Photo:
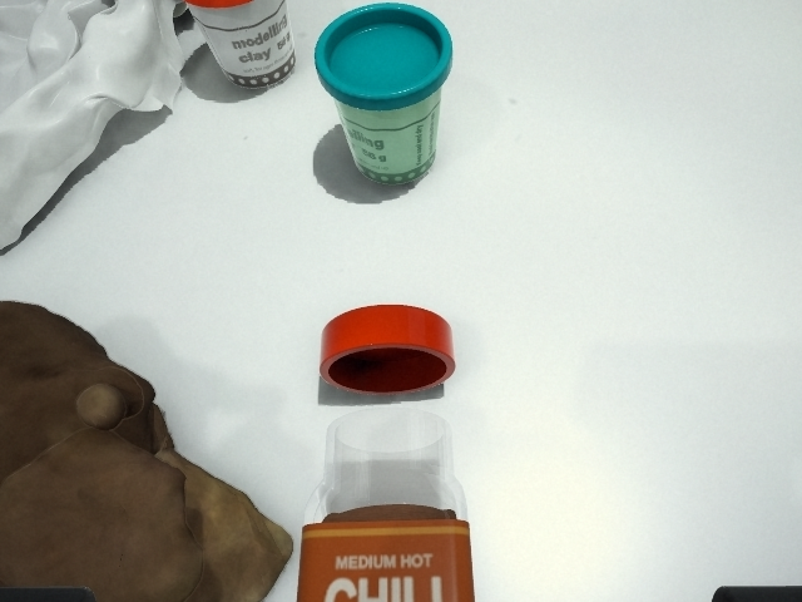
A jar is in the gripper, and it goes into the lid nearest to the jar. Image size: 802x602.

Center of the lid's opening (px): [387, 371]
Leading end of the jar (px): [389, 432]
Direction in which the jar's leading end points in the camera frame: [-0.01, -0.83, 0.56]
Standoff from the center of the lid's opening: 21 mm
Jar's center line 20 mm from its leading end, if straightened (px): [390, 501]
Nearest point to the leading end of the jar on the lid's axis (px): [389, 434]
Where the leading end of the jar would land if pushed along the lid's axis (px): [387, 368]

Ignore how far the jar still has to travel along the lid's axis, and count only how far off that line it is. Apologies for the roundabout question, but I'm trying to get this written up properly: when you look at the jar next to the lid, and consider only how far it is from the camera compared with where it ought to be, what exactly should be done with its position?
Move it farther from the camera

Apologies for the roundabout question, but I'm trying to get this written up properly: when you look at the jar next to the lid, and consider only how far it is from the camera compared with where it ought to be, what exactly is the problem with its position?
It's too close to the camera

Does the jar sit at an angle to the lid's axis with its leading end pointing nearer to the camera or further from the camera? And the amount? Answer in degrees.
5.9° further

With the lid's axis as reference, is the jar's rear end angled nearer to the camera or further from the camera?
Nearer
